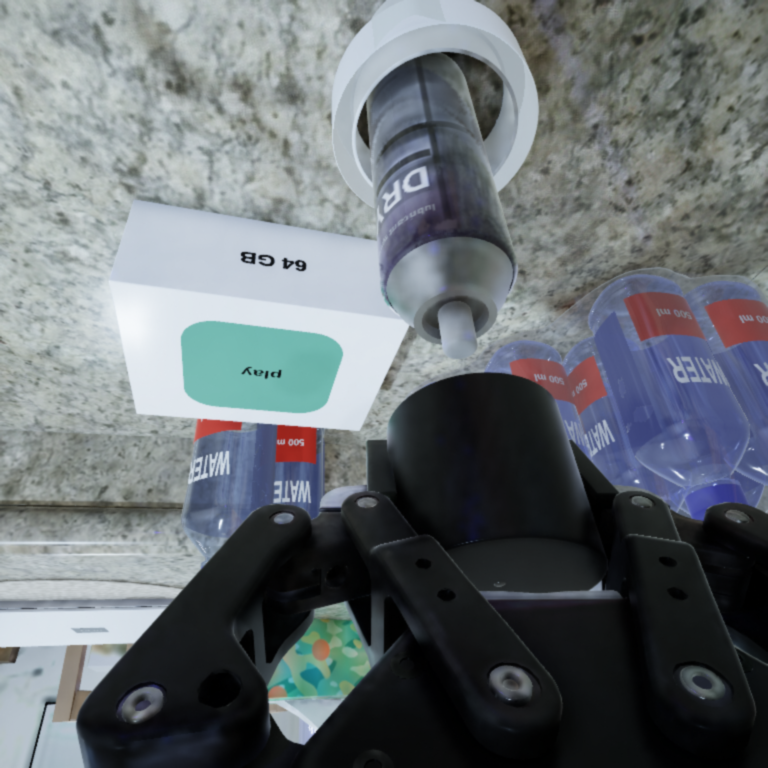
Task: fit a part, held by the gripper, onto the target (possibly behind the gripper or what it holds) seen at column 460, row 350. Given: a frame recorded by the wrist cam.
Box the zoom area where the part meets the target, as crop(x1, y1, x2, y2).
crop(250, 240, 630, 620)
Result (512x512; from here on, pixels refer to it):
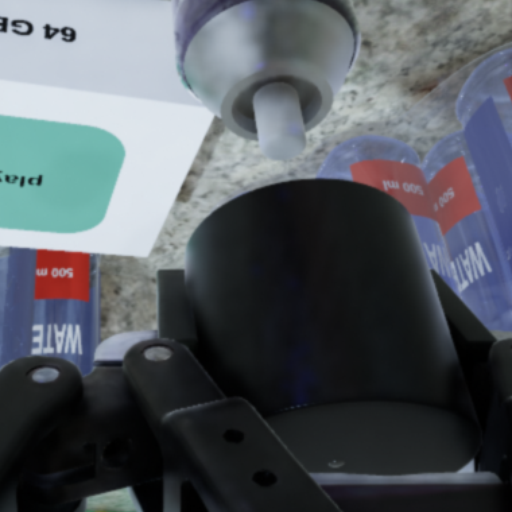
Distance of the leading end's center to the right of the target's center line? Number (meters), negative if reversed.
-0.001
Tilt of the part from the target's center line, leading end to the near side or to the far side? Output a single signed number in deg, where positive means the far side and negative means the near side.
8
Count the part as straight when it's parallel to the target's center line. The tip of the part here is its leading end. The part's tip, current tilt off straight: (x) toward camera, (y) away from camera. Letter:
y
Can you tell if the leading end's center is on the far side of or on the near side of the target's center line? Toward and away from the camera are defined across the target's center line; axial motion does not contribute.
Near side
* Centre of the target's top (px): (284, 148)
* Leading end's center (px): (298, 255)
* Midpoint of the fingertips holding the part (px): (290, 300)
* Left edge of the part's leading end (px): (186, 273)
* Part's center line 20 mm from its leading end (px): (313, 334)
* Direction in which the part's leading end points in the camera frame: [-0.04, -0.75, 0.66]
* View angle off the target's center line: 54°
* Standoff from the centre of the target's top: 0.033 m
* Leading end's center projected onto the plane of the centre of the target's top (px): (278, 138)
